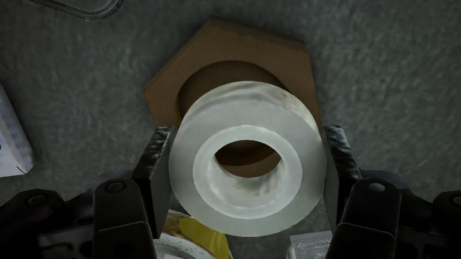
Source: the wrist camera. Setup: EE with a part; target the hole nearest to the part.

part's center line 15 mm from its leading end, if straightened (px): (250, 169)
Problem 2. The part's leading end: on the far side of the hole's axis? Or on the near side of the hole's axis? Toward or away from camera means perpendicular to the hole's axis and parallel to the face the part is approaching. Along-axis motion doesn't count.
near side
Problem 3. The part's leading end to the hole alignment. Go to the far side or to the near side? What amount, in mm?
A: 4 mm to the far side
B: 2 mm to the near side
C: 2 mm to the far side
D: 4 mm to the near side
A
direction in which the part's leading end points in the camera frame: [0.06, -0.42, 0.90]
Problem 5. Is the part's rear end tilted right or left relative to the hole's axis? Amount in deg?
left, 0.6 deg
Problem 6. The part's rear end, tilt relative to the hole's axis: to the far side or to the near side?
near side
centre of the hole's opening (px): (235, 116)
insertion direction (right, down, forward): [0.05, -0.47, 0.88]
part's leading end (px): (251, 147)
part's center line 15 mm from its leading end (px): (250, 167)
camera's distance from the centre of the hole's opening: 18.7 cm
